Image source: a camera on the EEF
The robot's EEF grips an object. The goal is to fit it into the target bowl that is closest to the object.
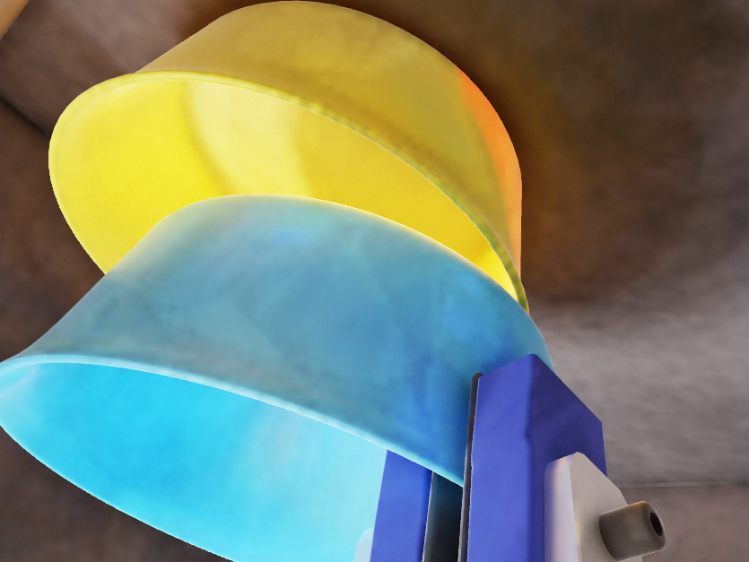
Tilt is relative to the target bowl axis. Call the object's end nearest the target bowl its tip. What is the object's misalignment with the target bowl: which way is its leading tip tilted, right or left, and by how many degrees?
Left, 2 degrees
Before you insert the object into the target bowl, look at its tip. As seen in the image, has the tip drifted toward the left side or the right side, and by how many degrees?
The left side, 2 degrees
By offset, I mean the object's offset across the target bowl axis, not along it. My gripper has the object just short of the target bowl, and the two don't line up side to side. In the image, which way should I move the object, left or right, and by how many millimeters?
Left, 18.6 mm
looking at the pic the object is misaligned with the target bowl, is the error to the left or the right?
to the right
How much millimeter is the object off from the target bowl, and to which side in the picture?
18.6 mm to the right
